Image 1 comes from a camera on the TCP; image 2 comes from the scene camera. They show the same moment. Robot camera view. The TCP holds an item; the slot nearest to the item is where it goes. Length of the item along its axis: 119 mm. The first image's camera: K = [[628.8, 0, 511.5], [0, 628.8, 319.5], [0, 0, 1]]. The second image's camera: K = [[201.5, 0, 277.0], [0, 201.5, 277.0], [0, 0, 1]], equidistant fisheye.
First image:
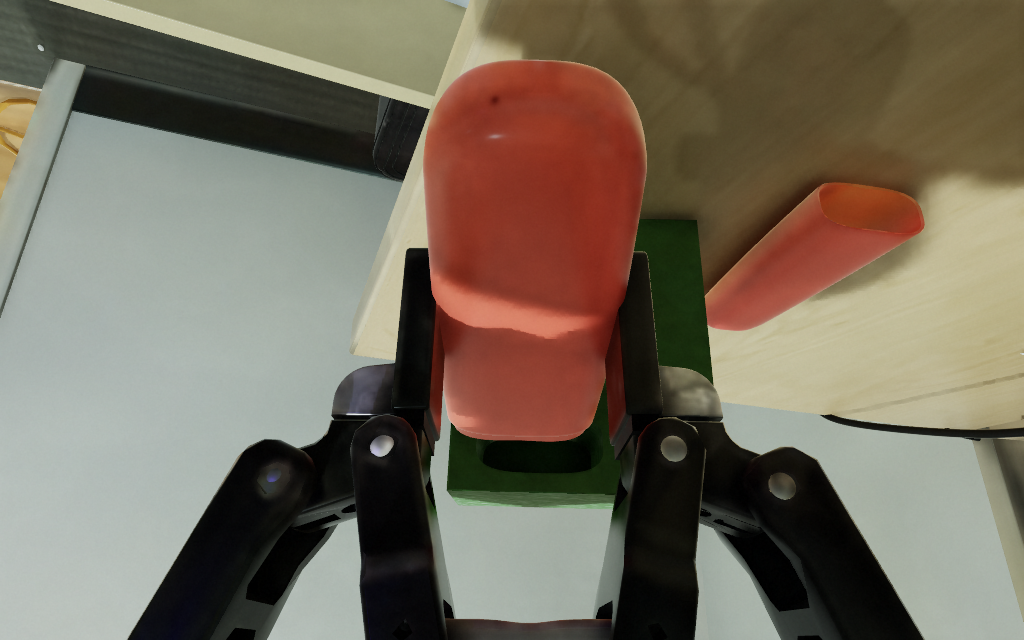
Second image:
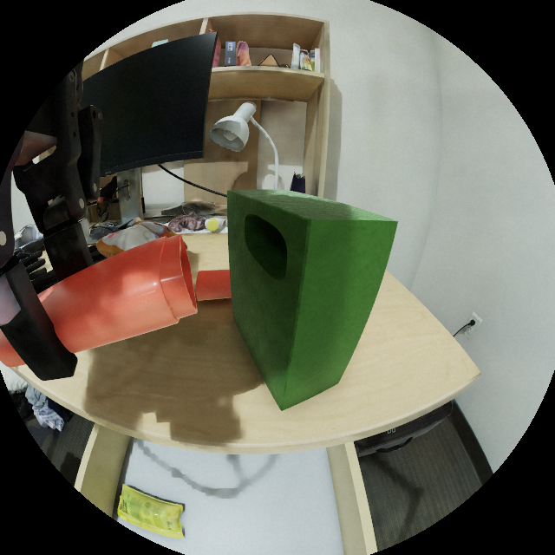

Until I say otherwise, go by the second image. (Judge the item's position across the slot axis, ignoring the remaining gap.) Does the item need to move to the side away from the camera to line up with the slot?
Yes
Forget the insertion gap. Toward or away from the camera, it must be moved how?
Away from the camera
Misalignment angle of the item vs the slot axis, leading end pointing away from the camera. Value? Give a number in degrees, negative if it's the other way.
-5
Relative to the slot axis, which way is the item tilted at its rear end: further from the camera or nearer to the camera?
Further
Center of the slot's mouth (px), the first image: (539, 442)
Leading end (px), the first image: (520, 413)
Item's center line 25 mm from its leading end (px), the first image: (522, 375)
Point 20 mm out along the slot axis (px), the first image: (541, 429)
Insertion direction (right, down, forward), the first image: [0.01, 0.39, 0.92]
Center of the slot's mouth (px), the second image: (260, 242)
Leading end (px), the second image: (187, 266)
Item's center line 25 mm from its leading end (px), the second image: (124, 288)
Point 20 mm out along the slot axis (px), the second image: (212, 249)
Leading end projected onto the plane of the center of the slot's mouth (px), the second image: (267, 254)
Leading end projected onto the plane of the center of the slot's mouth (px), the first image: (520, 435)
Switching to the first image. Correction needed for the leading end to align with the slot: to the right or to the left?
Right
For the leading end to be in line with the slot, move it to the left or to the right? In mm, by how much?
7 mm right
